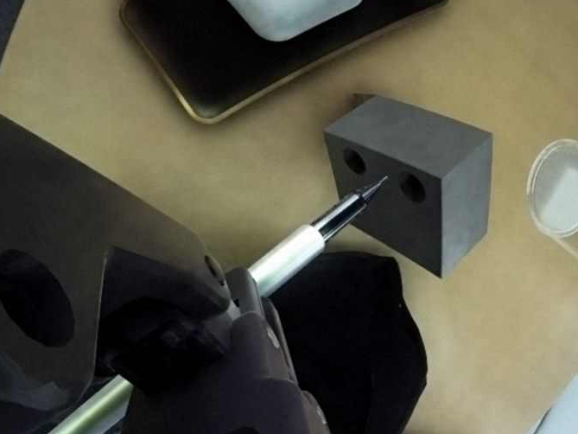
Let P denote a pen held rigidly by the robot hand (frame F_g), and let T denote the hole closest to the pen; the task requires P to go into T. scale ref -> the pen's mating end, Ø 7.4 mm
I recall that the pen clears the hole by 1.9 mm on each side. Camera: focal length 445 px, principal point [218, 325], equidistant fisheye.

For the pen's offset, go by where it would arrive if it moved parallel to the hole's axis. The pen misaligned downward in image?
No
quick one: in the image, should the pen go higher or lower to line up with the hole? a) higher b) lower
b
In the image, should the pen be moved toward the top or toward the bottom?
Bottom
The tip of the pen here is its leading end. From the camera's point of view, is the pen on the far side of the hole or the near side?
The near side
